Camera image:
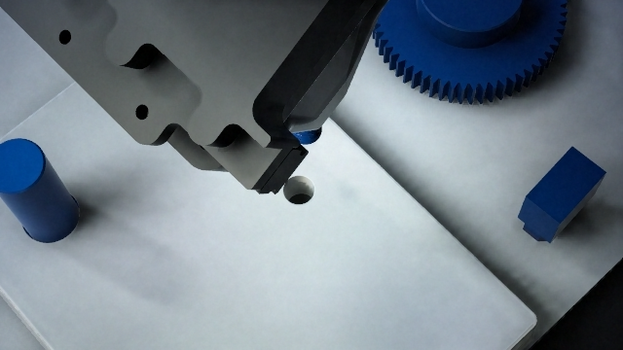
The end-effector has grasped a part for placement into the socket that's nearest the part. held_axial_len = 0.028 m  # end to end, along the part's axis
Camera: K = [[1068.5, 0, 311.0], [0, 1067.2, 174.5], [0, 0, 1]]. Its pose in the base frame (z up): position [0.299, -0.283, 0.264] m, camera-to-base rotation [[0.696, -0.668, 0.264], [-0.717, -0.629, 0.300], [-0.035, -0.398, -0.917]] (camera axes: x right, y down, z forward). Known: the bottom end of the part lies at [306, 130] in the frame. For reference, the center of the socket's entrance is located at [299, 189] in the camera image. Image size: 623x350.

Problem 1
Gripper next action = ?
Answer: Shift the part 4 mm left and 2 mm towards the camera. Then guide it straight in.
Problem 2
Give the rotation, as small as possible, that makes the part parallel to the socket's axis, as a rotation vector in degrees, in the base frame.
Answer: [-1, -1, 0]
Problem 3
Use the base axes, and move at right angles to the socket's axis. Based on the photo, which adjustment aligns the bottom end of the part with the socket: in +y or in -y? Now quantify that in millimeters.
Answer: 1 mm +y
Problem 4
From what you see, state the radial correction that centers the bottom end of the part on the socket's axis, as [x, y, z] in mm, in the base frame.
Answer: [-4.4, 0.5, 0.0]
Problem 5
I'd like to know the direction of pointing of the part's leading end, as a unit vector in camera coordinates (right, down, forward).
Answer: [0.02, 0.40, 0.92]
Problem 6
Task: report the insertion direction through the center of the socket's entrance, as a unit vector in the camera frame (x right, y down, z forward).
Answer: [0.03, 0.40, 0.92]
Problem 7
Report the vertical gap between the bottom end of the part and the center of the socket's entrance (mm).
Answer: 34
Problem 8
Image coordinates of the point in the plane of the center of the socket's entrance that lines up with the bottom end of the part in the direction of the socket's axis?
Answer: [310, 180]
